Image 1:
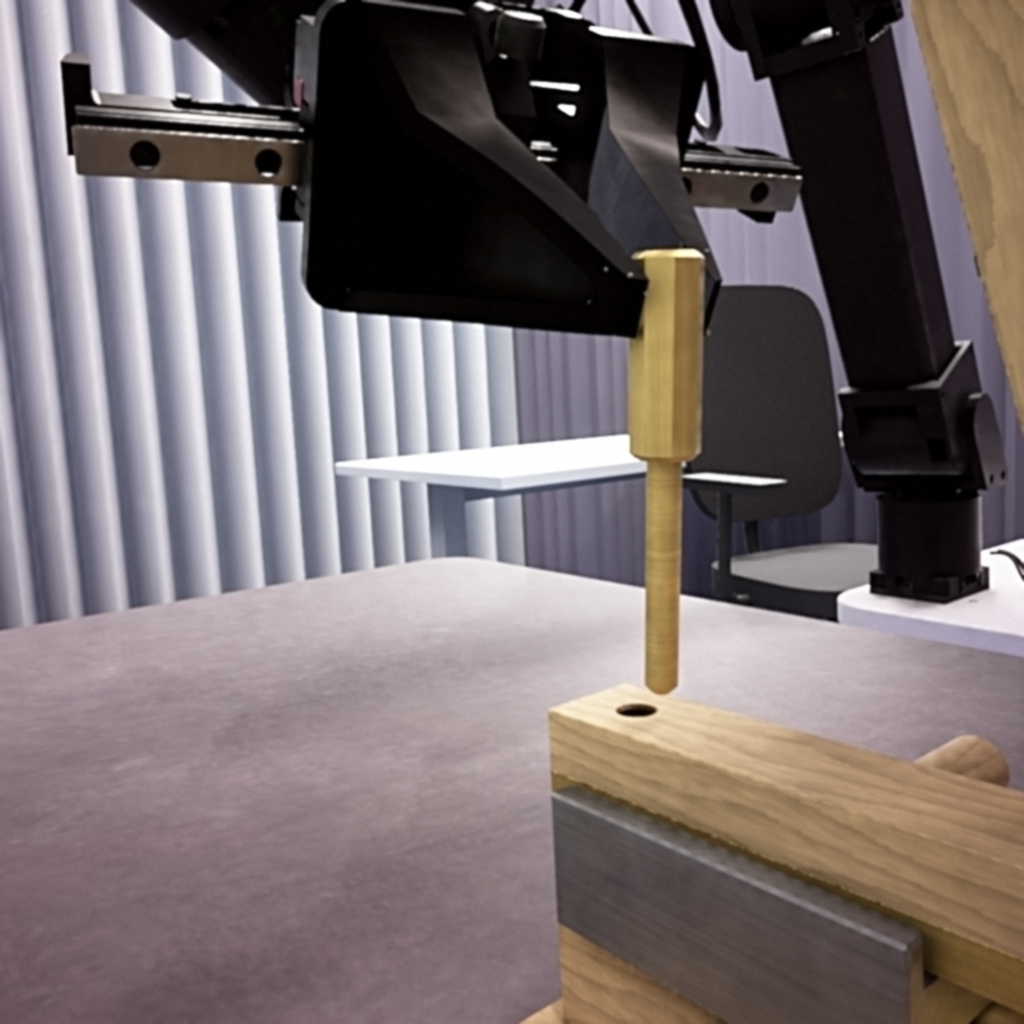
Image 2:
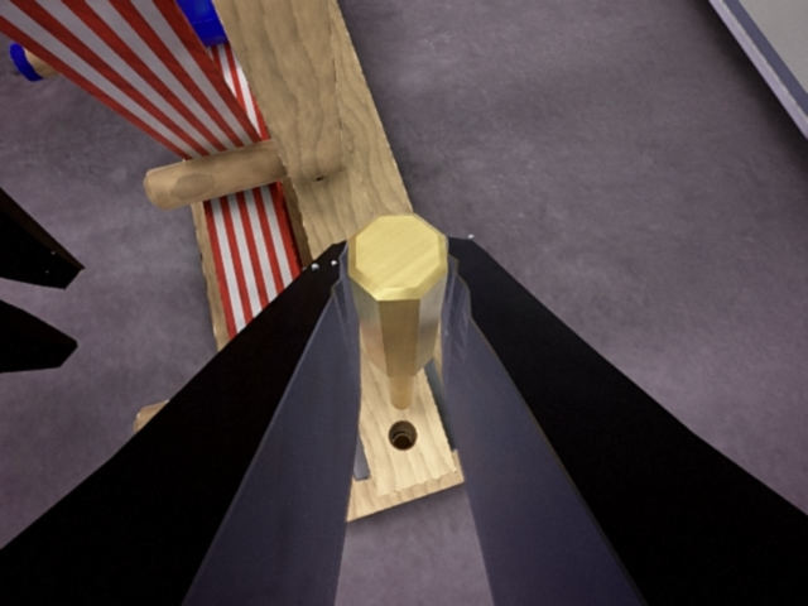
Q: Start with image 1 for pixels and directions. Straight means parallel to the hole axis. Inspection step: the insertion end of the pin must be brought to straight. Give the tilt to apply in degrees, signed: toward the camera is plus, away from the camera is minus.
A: 3°
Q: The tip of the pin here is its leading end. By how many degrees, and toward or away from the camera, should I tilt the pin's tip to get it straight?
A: 3 degrees, toward the camera.
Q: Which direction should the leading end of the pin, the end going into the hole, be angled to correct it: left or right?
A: right
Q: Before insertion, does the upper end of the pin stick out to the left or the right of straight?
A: right
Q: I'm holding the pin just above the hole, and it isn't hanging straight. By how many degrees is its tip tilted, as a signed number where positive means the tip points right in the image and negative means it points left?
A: -2°
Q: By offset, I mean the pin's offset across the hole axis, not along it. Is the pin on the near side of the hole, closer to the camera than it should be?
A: Yes
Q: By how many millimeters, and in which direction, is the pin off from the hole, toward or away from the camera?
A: 7.2 mm toward the camera
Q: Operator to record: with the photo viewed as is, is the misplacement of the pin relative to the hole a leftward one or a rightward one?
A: Rightward
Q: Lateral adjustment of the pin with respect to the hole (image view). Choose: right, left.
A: Left
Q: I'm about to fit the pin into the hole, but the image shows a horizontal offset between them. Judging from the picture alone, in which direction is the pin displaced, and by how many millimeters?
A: Right, 4.6 mm.
